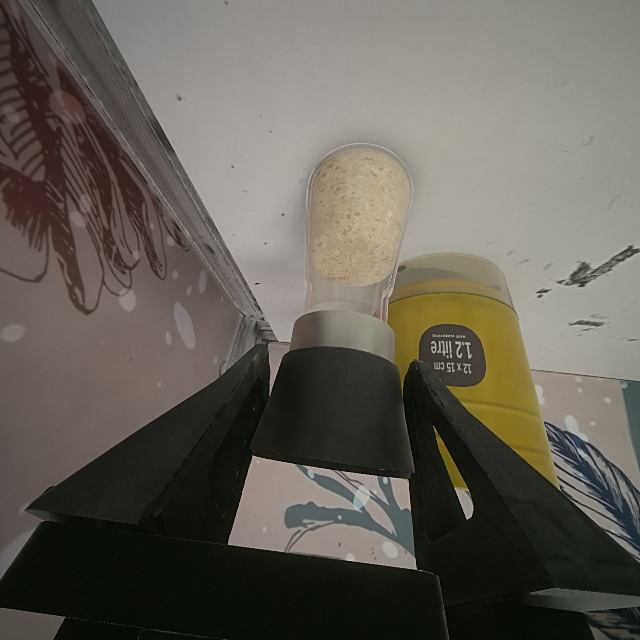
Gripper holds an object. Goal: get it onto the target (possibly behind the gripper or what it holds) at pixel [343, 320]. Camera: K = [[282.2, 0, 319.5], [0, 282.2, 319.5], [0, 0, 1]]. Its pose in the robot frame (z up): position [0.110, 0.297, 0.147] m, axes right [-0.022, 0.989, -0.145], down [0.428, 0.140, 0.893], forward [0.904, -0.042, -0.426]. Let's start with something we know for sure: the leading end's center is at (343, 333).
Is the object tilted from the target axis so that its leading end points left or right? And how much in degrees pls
1° left

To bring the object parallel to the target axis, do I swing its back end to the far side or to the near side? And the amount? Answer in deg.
0°

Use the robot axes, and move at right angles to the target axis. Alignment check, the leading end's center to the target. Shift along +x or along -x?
-x

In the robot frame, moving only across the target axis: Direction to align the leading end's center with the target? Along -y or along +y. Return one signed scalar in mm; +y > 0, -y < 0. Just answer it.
-0.5

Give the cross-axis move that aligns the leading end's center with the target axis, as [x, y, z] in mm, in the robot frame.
[-1.8, -0.5, 0.0]

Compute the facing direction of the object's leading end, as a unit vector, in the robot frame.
[0.00, -0.02, -1.00]

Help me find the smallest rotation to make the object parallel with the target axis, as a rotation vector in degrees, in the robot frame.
[1, 0, 0]
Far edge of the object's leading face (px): (340, 349)
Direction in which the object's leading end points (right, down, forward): [0.13, -0.90, 0.42]
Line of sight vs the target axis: 64°
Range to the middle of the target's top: 13.4 cm
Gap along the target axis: 5.8 mm
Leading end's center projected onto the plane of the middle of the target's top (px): (344, 322)
